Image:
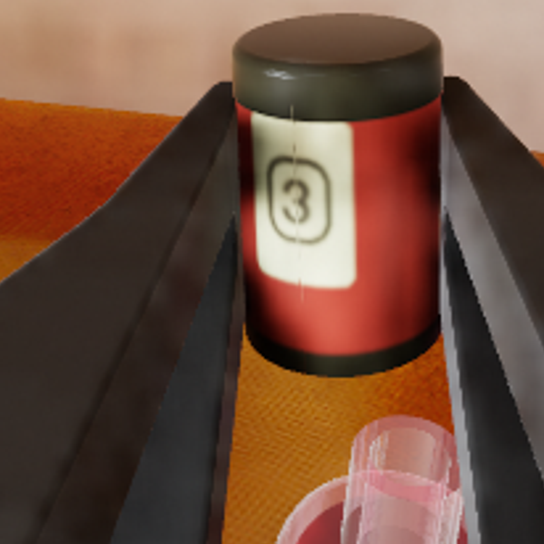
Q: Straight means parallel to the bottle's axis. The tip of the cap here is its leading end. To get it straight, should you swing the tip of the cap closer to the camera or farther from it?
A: farther

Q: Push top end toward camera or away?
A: toward

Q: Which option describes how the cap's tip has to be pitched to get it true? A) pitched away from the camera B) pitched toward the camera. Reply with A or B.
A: A

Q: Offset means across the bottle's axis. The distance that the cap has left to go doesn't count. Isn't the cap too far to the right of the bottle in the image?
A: No

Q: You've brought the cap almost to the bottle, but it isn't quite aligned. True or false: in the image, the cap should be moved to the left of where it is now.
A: False

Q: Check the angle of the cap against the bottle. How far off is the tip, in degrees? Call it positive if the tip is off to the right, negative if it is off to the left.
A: +8°

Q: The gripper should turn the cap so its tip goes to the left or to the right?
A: So the tip goes to the left.
